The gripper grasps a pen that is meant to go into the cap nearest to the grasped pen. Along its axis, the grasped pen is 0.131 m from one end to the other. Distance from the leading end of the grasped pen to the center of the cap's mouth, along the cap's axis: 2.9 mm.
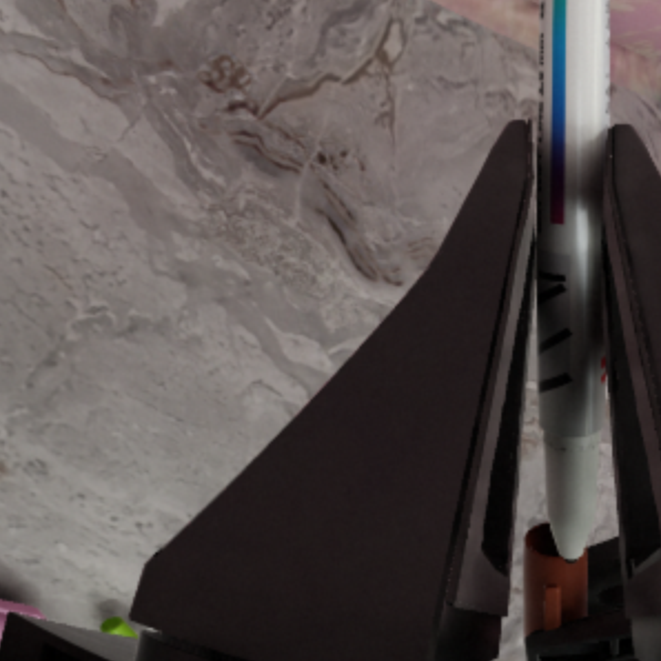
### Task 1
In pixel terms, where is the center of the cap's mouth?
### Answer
[555, 539]
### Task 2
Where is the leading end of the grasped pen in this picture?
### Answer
[570, 562]
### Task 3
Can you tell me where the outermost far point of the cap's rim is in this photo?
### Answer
[555, 523]
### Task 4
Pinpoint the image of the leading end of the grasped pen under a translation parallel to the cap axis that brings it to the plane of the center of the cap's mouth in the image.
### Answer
[570, 572]
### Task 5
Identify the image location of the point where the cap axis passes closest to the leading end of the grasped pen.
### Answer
[555, 529]
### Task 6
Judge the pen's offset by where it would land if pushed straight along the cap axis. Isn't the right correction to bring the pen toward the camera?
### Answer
No
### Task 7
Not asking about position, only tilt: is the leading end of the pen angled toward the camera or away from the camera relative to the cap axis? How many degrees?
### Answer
toward, 6°
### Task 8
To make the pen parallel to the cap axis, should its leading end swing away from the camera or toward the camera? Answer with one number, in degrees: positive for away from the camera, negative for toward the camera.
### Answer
6
